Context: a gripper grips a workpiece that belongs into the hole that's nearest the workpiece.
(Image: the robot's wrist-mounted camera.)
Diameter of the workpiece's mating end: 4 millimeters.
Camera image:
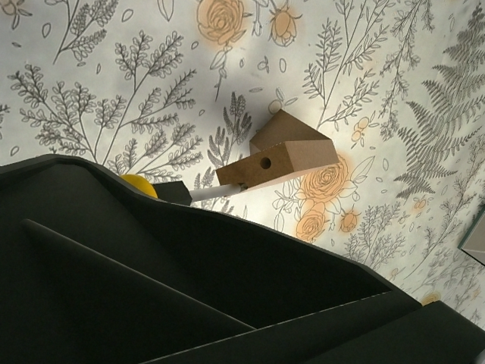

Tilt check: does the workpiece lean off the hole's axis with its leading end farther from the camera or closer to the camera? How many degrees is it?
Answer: Farther, 1 degree
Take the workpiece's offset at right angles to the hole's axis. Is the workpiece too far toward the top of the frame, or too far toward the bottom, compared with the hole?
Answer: Too far toward the bottom
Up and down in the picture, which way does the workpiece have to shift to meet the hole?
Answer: Up
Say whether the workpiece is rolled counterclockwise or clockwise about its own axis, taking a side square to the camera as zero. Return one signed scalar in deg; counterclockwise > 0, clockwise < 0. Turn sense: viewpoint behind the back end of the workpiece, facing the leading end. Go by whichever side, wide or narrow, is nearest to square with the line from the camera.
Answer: 8
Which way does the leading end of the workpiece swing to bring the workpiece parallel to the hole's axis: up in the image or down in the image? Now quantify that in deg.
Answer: Up, 1 degree
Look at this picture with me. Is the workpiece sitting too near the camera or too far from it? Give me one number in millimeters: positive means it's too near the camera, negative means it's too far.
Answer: -9 mm
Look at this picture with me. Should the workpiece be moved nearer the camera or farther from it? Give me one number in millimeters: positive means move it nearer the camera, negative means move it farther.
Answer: +9 mm
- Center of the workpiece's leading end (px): (247, 186)
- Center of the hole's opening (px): (265, 163)
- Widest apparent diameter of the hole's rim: 12 px
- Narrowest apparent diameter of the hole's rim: 11 px
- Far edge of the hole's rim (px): (260, 164)
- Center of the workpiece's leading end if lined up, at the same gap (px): (261, 163)
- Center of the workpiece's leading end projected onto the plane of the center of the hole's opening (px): (250, 185)
